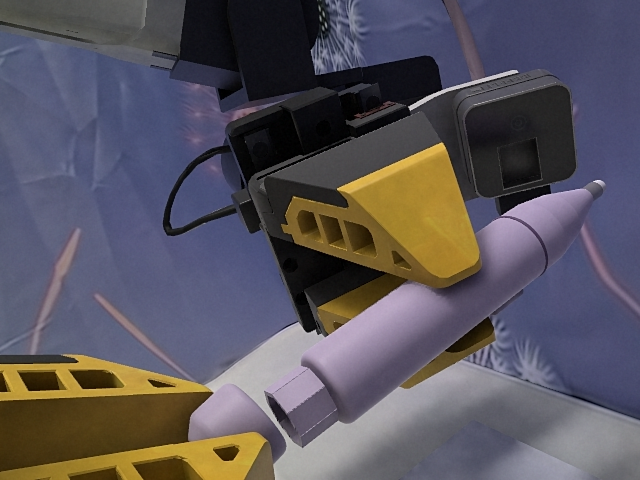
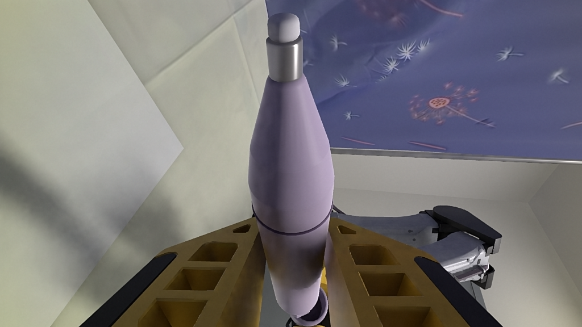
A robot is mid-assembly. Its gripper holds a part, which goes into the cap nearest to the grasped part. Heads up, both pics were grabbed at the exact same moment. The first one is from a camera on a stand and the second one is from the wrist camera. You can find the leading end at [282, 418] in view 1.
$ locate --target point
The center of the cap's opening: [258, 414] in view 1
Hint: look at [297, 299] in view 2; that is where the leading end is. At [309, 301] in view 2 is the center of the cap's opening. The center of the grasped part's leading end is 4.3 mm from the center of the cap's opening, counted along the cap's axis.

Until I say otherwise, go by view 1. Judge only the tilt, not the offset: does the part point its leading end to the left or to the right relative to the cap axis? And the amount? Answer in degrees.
left, 9 degrees
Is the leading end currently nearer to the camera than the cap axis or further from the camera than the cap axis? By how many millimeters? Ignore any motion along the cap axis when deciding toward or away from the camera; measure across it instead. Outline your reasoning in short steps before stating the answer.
View 1: leading end at [282, 418], cap at [258, 414]
View 2: leading end at [297, 299], cap at [309, 301]
Let g be the gap along the axis, d the offset away from view 1's camera, and s the offset to the right in view 1
s ≈ 5.1 mm
In view 1 it looks 3.6 mm out along the axis: 0.99 g - 0.14 d = 3.6
In view 2 it looks -3.5 mm out along the axis: 0.23 g - 0.97 d + 0.03 s = -3.5
Solving: g = 4.3 mm, d = 4.8 mm
Answer: further, 4.8 mm
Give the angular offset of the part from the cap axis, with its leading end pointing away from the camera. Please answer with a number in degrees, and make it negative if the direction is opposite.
-1
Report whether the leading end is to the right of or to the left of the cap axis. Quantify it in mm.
right, 5.1 mm
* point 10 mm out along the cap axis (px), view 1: [287, 384]
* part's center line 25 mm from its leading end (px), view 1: [359, 362]
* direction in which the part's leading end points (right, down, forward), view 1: [-0.79, 0.47, -0.39]
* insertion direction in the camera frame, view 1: [-0.69, 0.60, -0.41]
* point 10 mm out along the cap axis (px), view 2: [312, 298]
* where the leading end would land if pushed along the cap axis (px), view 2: [296, 301]
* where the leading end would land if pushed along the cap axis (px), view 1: [270, 431]
